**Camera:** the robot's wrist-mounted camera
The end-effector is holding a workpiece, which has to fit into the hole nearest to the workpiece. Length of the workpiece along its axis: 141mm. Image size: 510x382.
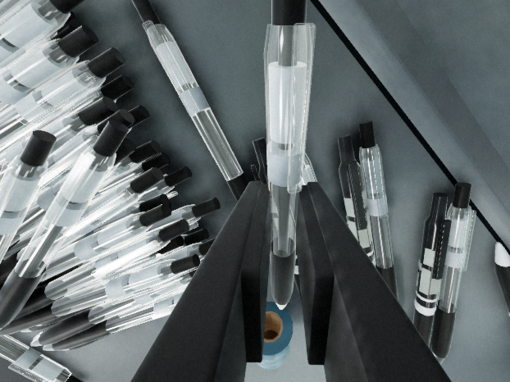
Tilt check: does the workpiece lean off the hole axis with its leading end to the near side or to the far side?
near side
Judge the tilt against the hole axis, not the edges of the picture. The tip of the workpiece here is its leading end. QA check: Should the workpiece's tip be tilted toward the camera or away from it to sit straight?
The tip should be tilted 2.2° away from the camera.
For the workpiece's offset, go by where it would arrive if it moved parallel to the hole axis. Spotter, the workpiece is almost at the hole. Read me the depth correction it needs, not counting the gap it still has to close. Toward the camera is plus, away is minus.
+8.4 mm
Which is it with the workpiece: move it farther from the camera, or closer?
Move it closer to the camera, 8.4 mm.
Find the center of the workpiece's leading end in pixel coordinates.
(281, 307)
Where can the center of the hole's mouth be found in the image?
(269, 326)
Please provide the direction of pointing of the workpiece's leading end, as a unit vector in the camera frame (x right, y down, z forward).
[0.00, 0.78, 0.62]
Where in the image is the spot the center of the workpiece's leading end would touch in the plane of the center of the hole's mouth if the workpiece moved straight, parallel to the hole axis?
(281, 308)
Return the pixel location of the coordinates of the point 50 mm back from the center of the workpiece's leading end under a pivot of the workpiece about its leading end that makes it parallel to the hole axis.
(282, 260)
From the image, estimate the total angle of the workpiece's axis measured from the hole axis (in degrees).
2.2 degrees
